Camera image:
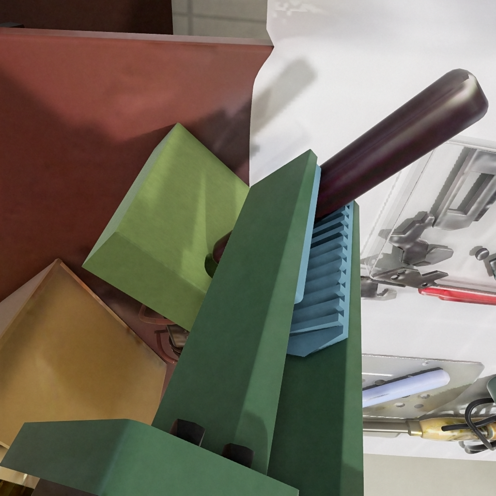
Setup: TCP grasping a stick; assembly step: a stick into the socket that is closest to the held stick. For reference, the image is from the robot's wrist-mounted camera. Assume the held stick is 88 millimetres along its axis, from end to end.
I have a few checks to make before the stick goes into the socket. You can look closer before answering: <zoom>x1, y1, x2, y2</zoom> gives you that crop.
<zoom>170, 210, 270, 310</zoom>
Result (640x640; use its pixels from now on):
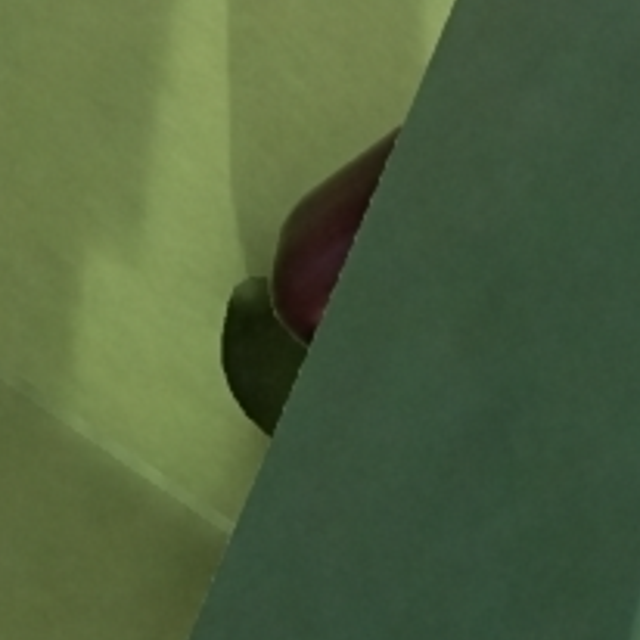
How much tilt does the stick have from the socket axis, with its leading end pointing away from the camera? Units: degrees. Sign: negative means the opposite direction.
1
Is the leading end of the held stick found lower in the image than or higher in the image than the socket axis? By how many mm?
2 mm higher
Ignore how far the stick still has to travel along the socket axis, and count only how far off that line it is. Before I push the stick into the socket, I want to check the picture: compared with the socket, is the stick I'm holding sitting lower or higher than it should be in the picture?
higher
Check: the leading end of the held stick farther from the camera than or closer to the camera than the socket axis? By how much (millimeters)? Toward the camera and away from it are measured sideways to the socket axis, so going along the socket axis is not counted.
4 mm farther
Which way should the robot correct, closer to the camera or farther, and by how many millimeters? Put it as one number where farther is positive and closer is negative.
-4 mm
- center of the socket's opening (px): (322, 391)
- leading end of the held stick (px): (331, 328)
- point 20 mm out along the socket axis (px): (589, 193)
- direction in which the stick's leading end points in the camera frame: [-0.73, 0.49, 0.48]
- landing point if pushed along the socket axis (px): (323, 334)
